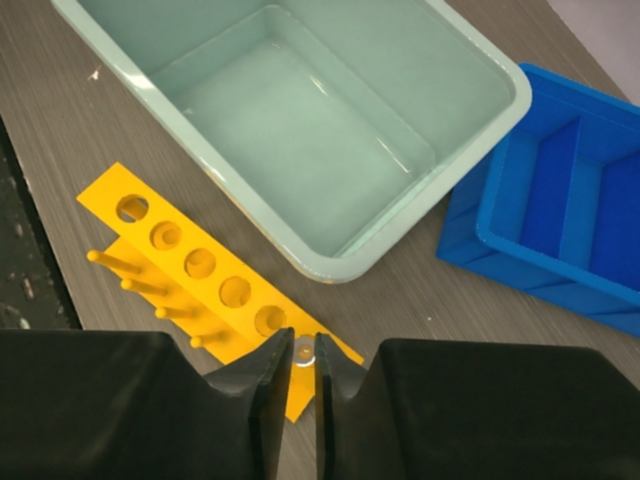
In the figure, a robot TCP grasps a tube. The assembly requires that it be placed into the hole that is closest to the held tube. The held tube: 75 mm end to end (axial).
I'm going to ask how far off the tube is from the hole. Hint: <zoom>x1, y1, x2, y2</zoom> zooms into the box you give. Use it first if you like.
<zoom>260, 290, 360, 390</zoom>
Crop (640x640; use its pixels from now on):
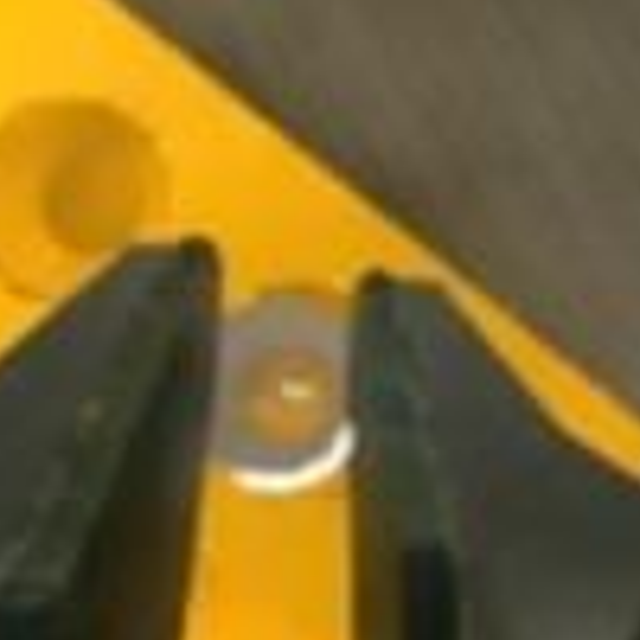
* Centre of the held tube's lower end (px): (291, 395)
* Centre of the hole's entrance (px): (306, 389)
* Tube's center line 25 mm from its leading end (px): (287, 394)
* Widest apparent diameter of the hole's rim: 218 px
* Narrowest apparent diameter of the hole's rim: 204 px
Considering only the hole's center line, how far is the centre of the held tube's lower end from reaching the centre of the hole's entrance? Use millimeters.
Unclear from nearly end-on: about 0 to 17 mm. A side view would settle it.
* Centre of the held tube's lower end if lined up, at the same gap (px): (312, 396)
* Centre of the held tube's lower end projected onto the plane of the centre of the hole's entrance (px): (286, 388)
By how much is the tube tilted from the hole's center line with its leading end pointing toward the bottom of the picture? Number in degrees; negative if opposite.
+5
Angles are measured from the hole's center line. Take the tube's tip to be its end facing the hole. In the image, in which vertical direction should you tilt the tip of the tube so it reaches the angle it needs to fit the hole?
Up
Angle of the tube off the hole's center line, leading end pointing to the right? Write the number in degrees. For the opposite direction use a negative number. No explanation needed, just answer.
+4
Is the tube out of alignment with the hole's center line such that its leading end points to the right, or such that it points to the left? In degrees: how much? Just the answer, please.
Right, 4°
